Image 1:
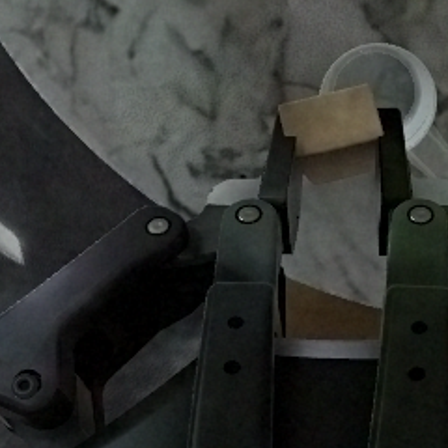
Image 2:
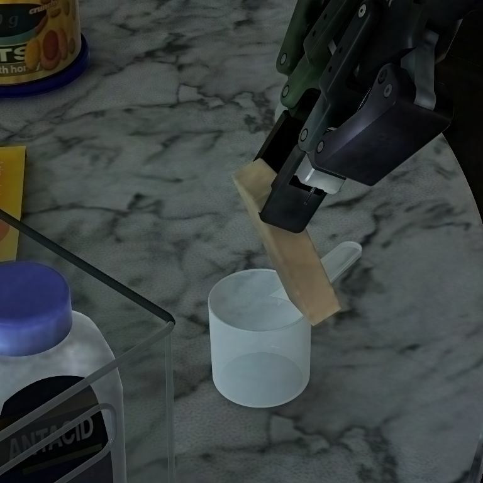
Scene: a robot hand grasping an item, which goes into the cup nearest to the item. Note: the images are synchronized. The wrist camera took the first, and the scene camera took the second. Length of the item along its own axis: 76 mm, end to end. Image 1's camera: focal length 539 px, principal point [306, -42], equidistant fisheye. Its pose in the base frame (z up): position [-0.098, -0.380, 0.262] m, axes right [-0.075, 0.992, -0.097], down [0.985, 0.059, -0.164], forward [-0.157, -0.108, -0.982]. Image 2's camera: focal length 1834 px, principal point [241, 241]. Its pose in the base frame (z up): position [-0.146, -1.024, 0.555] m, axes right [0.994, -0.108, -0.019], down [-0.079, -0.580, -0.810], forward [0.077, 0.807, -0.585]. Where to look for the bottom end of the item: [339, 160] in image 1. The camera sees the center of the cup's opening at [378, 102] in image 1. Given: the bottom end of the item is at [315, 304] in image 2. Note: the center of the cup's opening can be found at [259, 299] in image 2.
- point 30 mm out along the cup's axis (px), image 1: [381, 110]
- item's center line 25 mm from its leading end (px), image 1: [337, 150]
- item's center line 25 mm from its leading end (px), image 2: [297, 264]
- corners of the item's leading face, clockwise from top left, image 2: [289, 299], [317, 282], [342, 308], [313, 327]
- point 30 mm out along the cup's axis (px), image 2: [258, 245]
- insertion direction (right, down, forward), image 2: [0.02, 0.81, 0.59]
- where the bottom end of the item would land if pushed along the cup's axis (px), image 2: [315, 312]
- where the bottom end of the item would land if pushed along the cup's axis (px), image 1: [340, 157]

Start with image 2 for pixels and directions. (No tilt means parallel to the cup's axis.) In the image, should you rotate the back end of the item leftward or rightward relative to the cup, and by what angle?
Rightward, 19°

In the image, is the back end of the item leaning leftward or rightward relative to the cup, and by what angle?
Leftward, 19°

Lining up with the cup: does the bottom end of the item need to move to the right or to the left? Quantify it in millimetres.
25 mm left

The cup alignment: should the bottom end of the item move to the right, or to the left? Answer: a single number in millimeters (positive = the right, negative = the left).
-25

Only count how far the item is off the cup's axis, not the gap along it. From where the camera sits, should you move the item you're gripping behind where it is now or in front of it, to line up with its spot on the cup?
Behind

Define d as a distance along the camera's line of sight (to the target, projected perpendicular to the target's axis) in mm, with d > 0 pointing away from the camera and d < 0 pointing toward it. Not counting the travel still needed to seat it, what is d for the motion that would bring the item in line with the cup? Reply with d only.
10

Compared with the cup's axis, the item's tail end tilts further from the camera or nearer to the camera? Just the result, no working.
nearer

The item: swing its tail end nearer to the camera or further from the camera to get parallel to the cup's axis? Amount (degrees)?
4° further

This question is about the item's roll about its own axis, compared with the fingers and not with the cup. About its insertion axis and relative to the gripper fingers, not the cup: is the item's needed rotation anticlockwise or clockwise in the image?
clockwise

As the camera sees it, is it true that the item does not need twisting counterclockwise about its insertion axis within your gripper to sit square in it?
Yes
